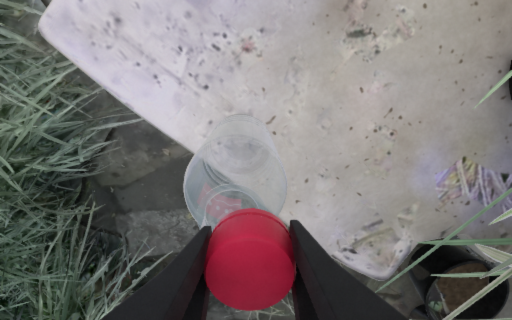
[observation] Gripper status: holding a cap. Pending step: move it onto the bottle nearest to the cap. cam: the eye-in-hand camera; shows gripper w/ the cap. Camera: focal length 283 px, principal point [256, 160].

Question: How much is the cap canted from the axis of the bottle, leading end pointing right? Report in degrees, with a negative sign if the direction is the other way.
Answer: 1.1
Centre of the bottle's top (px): [229, 235]
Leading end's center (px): [250, 244]
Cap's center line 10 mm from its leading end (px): [250, 261]
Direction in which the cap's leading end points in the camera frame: [0.00, -0.31, 0.95]
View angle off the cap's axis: 34.7°
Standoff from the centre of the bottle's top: 7.0 mm
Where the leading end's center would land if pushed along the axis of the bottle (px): [250, 235]
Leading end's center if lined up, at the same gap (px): [228, 244]
